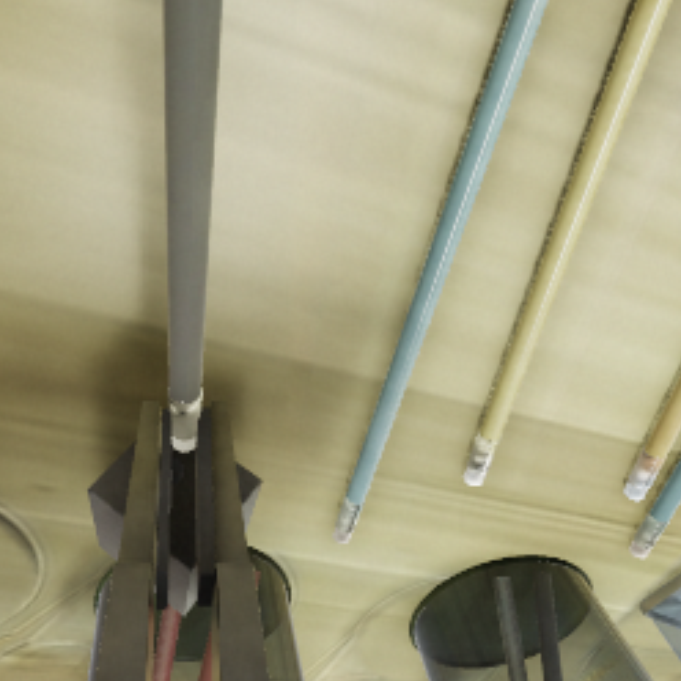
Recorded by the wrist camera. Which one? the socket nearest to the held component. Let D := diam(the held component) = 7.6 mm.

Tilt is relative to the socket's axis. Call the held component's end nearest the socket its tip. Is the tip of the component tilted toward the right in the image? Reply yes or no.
yes
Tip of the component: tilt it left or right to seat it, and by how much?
Left by 2°
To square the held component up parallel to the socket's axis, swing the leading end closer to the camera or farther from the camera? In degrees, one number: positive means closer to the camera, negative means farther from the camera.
-1
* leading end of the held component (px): (184, 441)
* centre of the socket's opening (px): (169, 470)
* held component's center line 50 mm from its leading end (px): (186, 307)
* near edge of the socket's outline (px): (168, 484)
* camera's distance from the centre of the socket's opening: 17.1 cm
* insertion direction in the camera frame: [-0.09, 0.59, 0.81]
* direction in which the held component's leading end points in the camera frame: [-0.06, 0.59, 0.80]
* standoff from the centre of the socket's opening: 18 mm
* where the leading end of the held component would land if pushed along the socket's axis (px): (181, 473)
